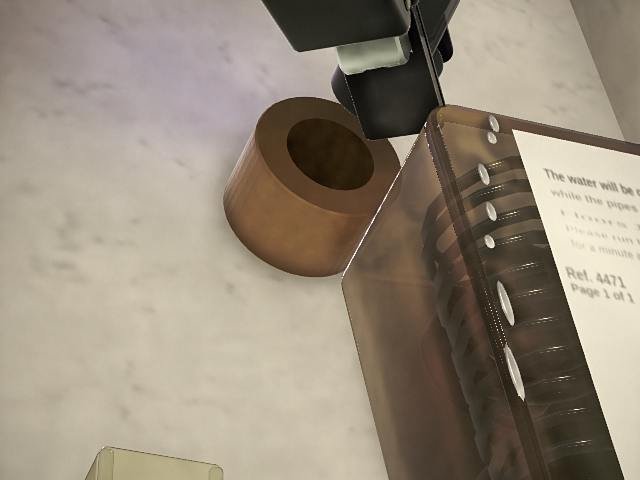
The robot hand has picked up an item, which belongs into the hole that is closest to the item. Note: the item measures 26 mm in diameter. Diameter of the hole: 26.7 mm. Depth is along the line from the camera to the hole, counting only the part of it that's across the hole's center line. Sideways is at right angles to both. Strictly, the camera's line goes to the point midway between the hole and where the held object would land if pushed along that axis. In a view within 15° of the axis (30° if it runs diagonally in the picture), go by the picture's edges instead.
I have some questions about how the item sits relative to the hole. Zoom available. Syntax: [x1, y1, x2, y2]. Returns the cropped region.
[220, 0, 490, 270]
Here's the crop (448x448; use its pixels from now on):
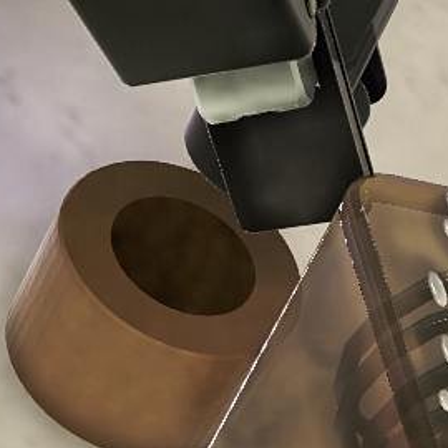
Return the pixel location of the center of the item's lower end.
[256, 161]
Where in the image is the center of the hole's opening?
[183, 255]
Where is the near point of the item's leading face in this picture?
[233, 201]
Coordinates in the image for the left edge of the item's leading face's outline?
[185, 124]
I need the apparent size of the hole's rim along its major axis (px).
156
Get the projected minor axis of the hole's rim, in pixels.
103
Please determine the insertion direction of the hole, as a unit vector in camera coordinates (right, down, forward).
[-0.37, 0.62, 0.70]
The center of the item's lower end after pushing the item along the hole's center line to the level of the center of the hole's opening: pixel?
[200, 259]
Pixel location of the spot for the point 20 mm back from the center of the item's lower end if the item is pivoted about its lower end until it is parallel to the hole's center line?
[307, 73]
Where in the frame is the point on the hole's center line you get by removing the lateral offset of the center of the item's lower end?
[239, 156]
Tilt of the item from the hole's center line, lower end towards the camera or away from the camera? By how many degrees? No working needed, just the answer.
5° towards
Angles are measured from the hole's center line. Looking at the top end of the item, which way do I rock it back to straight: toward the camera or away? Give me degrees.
Toward the camera, 5°
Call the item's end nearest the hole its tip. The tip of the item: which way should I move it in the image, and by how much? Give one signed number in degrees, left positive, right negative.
3°
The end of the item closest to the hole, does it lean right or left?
It leans right.
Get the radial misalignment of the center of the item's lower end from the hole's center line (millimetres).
3.0
